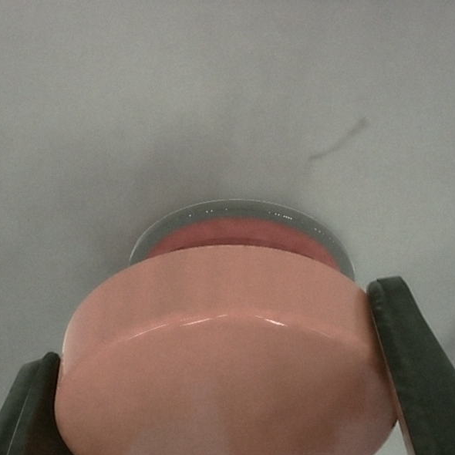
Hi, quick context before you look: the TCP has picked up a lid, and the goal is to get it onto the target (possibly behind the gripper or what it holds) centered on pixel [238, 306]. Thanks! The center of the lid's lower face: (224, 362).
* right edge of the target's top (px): (342, 313)
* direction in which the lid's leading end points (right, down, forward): [-0.01, -0.73, 0.69]
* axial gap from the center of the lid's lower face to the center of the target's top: 32.3 mm
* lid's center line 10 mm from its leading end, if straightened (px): (221, 414)
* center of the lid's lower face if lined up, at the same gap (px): (231, 431)
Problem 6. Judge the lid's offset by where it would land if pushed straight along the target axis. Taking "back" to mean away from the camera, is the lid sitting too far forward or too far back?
too far forward
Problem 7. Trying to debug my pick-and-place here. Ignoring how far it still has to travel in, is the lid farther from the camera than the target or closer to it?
Closer
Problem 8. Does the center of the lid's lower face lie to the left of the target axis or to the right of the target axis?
left
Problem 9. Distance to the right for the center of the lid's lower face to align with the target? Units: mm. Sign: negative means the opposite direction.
2.1
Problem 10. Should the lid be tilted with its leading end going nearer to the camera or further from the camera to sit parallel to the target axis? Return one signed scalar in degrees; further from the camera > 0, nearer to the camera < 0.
-6.5
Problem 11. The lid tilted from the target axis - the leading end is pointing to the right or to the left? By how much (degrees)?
left, 5.1 degrees
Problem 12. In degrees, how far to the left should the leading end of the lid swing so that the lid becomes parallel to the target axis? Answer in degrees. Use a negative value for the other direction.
-5.1
